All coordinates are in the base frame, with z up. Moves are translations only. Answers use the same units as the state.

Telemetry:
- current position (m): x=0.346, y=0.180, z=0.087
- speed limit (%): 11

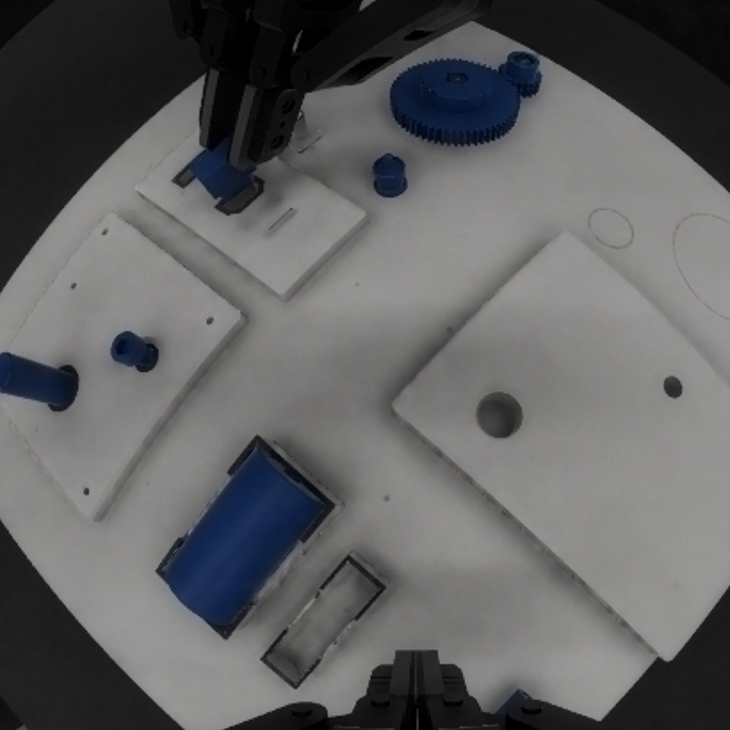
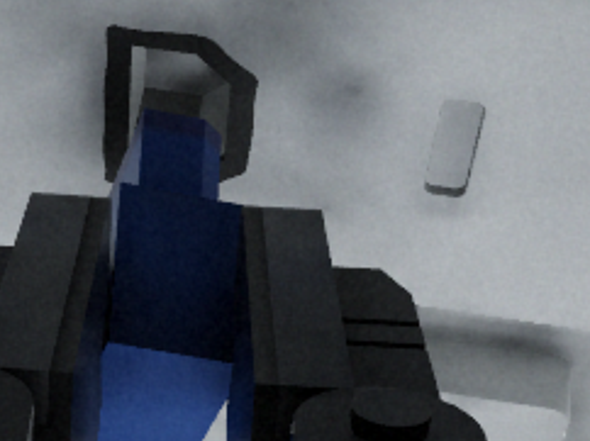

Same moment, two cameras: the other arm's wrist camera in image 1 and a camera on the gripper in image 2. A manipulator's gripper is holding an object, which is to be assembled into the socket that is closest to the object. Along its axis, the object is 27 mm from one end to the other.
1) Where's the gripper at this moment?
x=0.346, y=0.180, z=0.087
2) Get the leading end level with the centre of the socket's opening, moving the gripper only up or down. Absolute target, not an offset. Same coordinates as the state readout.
x=0.346, y=0.180, z=0.080
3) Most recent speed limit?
11%
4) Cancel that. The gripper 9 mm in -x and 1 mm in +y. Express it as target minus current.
x=-0.009, y=0.001, z=0.000
